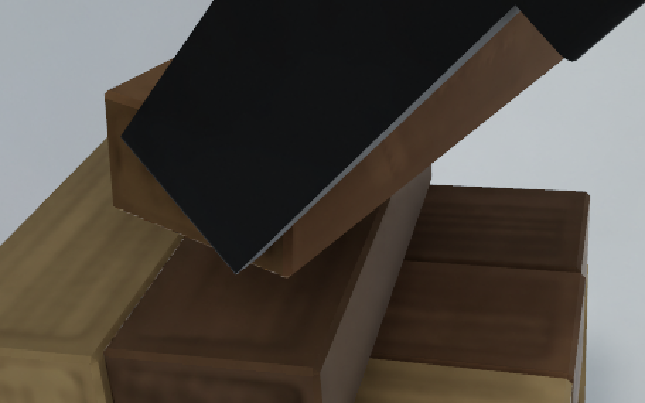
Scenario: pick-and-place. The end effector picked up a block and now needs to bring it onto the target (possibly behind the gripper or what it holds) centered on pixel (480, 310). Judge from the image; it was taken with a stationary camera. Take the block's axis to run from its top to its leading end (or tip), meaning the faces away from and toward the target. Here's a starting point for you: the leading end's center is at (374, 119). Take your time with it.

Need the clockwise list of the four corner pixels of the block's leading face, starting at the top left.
(109, 209), (429, 15), (578, 51), (288, 283)
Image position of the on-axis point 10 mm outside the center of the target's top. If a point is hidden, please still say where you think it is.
(480, 236)
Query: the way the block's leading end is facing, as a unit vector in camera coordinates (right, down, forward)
[0.01, 0.86, 0.51]
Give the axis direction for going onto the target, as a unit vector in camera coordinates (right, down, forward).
[0.11, 0.89, 0.45]
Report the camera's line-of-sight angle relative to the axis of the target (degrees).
57.0
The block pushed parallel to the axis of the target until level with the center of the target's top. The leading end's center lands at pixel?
(384, 281)
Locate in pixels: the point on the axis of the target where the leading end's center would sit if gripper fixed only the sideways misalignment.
(478, 140)
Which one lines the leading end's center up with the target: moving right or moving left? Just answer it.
Right
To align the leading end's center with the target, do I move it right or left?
Right
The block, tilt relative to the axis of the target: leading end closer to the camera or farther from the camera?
Farther
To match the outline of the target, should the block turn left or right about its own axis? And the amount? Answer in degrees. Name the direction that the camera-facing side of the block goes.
19.4 deg right
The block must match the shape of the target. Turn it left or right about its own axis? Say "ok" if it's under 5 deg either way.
Right
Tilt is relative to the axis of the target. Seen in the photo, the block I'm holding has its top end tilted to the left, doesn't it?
No
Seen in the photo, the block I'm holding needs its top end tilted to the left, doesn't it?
Yes
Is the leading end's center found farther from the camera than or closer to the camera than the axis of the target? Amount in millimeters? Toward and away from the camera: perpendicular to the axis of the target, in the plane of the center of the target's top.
7.2 mm farther
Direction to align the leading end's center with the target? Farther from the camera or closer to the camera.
Closer
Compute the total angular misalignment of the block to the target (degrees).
6.9
